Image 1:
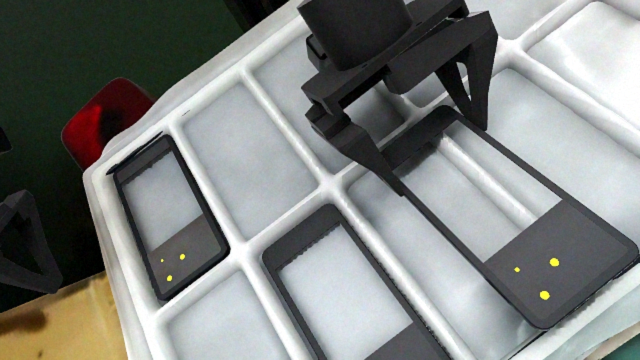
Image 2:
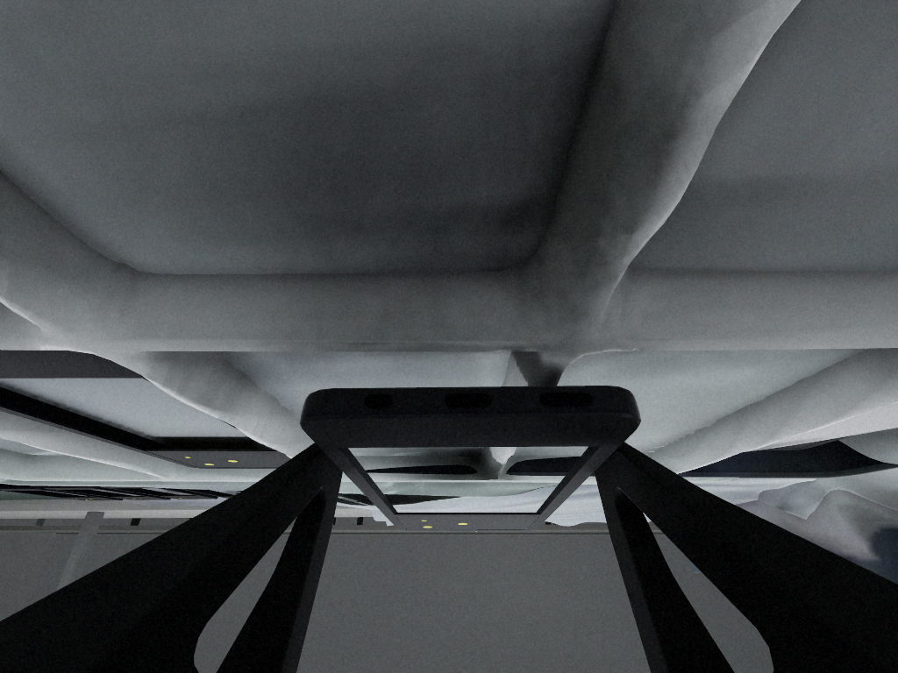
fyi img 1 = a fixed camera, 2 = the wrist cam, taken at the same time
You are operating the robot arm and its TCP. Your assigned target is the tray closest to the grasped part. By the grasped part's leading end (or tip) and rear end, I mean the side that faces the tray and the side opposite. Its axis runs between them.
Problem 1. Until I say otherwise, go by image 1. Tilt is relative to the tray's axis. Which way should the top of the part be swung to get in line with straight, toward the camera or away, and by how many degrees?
Toward the camera, 4°

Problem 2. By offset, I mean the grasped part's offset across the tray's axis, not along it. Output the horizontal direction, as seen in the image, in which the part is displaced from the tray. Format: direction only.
right

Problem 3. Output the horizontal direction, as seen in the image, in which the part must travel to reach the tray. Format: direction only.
left

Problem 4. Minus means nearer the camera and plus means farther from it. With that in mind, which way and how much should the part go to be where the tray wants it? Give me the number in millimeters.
-19 mm

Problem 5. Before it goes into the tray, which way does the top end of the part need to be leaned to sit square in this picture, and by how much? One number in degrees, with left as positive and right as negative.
-4°

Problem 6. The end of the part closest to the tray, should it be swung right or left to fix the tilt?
It should be swung left.

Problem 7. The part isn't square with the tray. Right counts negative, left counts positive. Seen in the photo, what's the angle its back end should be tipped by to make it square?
-4°
